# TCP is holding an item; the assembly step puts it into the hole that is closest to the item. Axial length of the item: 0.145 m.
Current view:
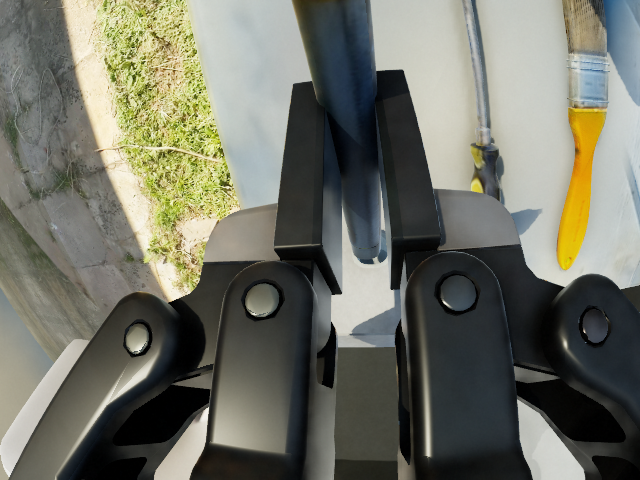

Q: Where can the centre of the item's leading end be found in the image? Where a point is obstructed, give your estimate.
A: x=366, y=247

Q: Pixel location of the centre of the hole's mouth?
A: x=371, y=249

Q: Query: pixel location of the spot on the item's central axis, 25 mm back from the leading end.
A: x=363, y=215

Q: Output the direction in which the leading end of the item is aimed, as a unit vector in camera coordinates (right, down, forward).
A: [0.17, 0.41, 0.90]

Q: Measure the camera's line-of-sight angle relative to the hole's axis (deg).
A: 25.5°

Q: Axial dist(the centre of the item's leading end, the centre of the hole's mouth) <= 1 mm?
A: No

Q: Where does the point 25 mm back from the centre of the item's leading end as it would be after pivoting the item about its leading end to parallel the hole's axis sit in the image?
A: x=357, y=212

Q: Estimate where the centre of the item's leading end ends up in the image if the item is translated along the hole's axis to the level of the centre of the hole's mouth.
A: x=367, y=250

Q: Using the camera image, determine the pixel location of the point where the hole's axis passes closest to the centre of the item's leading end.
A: x=371, y=245

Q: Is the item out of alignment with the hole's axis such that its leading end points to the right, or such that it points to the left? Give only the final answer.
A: Left

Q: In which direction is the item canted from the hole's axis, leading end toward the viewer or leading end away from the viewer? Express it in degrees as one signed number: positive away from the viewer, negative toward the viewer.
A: 3.3

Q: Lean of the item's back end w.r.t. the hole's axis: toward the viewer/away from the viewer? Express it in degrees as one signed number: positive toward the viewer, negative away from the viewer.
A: 3.3
